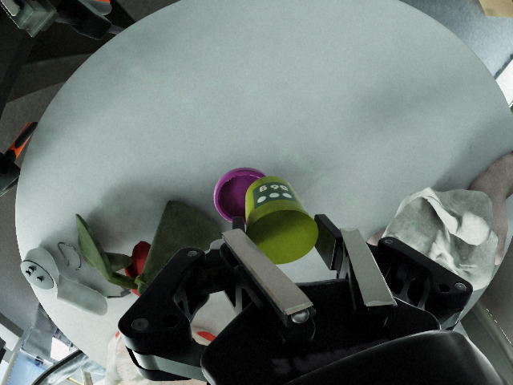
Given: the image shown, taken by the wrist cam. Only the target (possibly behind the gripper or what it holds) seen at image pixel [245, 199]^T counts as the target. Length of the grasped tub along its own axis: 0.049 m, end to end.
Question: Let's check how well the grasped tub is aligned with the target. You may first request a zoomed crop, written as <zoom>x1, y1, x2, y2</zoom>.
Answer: <zoom>140, 120, 320, 300</zoom>
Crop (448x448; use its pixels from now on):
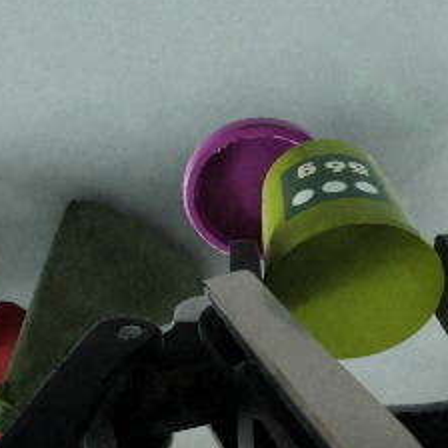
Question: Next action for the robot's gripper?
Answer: Swing the grasped tub's tail end 4.7° to the near side, pivoting on its leading end. Shift the grasped tub 19.0 mm left and 2.0 mm to the far side. Then guide it straight in.
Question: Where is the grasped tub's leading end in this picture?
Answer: (322, 188)
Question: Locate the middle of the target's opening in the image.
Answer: (262, 197)
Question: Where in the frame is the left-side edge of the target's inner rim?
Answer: (196, 207)
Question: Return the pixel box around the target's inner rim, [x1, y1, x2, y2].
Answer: [195, 136, 328, 252]
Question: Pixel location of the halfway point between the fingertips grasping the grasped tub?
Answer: (345, 266)
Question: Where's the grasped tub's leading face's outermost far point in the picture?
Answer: (327, 235)
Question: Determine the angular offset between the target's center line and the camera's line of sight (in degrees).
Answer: 29.9°
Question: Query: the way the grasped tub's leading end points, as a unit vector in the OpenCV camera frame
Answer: [-0.09, -0.54, 0.83]
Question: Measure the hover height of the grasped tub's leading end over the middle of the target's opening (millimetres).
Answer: 3.7 mm
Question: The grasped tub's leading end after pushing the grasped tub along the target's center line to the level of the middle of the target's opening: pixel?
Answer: (320, 183)
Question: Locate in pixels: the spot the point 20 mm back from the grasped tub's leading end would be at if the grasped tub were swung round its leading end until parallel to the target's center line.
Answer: (330, 223)
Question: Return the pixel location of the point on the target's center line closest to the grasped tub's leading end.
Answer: (262, 203)
